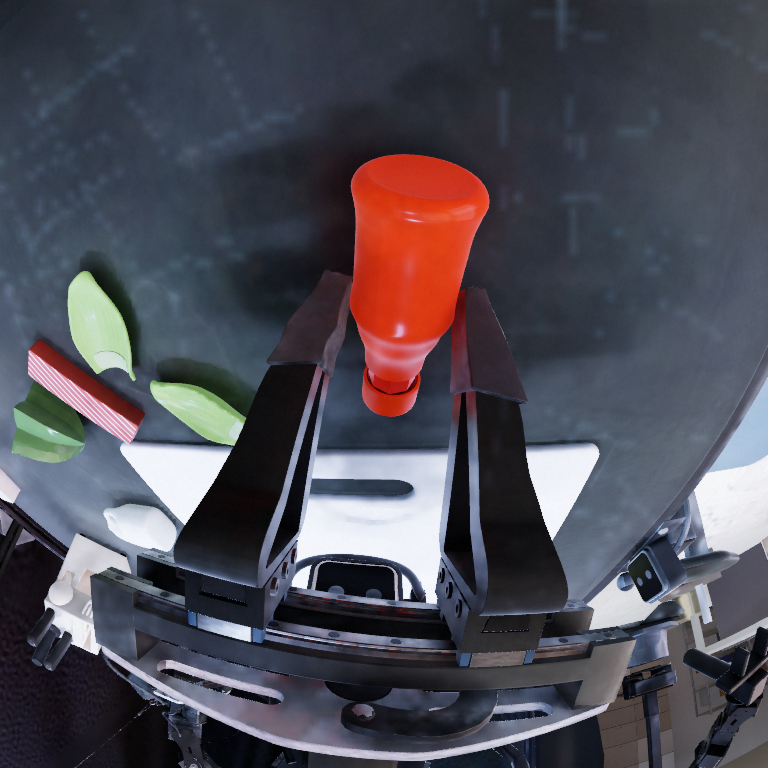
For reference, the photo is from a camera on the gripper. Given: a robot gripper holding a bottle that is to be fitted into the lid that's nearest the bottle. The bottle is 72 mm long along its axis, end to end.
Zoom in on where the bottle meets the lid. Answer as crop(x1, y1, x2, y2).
crop(280, 240, 530, 490)
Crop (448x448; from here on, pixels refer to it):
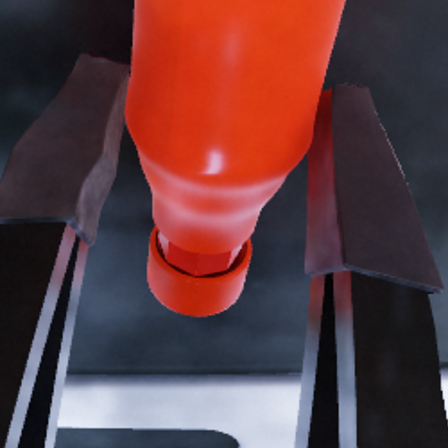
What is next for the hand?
Swing the bottle's rear end 5° away from the viewer, pivoting on its leading end. Move the bottle 3.6 mm away from the viewer. Then slide it straight in.
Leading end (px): (199, 242)
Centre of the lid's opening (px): (201, 241)
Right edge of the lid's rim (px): (244, 249)
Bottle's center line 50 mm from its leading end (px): (234, 24)
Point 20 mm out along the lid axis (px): (214, 167)
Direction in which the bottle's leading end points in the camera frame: [-0.08, 0.58, 0.81]
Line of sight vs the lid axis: 42°
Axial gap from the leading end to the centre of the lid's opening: 3.8 mm
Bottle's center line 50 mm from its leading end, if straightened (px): (238, 10)
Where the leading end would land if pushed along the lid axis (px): (197, 255)
